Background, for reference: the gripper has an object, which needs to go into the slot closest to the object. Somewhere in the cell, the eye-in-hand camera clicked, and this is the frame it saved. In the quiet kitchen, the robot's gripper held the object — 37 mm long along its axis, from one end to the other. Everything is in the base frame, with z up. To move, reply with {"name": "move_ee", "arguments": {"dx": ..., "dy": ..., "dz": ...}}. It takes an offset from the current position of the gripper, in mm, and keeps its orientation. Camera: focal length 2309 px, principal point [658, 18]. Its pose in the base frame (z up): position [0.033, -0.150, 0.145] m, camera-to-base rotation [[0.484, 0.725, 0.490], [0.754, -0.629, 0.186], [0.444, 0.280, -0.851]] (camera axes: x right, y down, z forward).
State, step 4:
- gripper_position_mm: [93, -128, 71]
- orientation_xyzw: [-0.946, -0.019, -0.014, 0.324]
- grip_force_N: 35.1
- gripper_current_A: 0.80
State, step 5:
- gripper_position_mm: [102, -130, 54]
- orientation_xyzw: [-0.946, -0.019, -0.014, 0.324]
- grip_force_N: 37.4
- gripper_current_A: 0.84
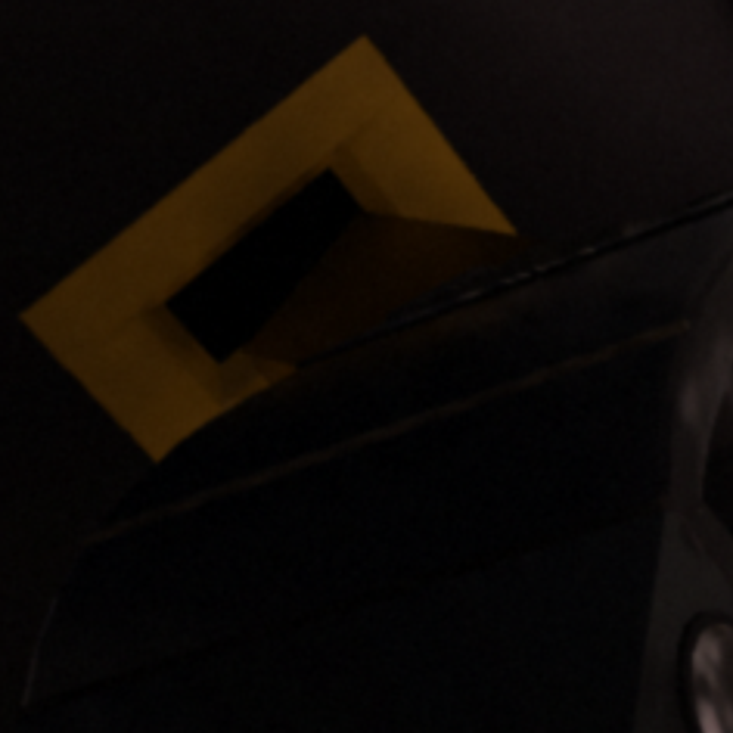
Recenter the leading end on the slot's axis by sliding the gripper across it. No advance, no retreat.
{"name": "move_ee", "arguments": {"dx": -2, "dy": -1, "dz": 0}}
